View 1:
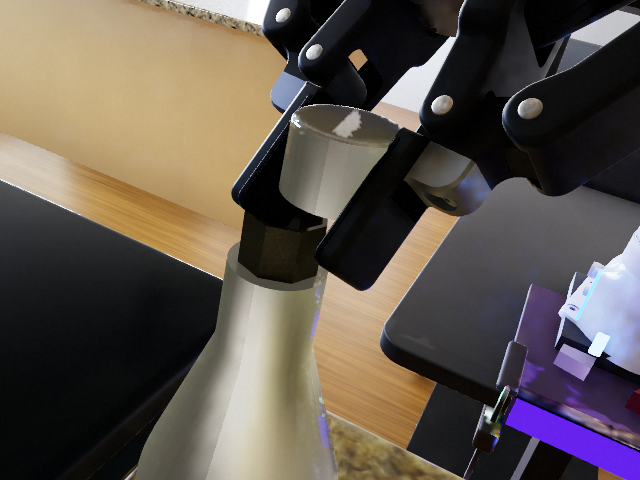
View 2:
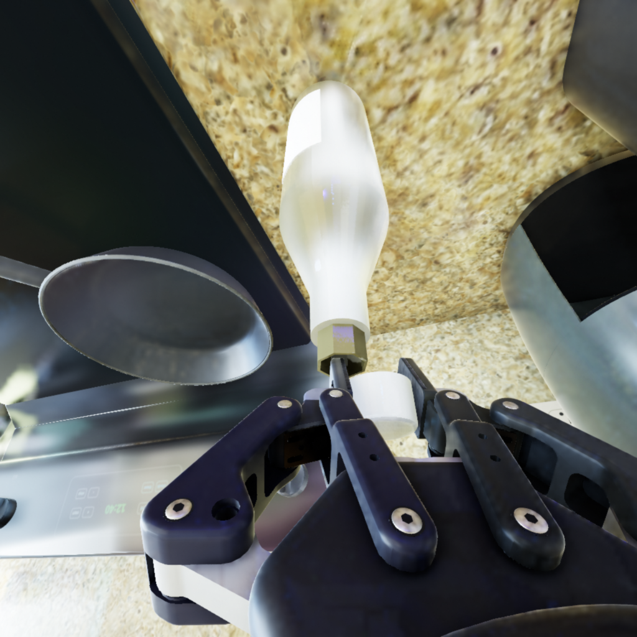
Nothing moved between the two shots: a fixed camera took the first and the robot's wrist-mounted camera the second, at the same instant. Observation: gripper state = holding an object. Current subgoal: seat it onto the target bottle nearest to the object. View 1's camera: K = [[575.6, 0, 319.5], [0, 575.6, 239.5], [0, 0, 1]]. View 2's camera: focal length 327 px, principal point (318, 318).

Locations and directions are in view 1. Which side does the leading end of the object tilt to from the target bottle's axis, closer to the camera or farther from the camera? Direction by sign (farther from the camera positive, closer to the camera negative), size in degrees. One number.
1

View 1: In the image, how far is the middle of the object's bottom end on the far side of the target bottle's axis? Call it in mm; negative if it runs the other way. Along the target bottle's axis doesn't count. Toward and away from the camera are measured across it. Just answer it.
-9

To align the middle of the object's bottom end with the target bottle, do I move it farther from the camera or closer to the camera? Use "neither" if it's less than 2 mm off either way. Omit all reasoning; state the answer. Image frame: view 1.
farther
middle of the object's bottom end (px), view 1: (336, 194)
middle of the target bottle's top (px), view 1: (287, 210)
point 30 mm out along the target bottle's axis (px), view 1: (306, 109)
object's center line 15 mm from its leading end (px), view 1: (348, 140)
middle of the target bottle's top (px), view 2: (342, 366)
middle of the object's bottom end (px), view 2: (376, 387)
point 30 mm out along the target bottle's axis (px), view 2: (345, 428)
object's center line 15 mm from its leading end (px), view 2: (380, 419)
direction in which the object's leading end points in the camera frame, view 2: [-0.01, -0.80, 0.61]
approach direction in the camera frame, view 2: [-0.01, -0.79, 0.62]
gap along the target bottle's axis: 12 mm
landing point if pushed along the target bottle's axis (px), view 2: (373, 364)
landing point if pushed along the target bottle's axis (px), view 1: (327, 233)
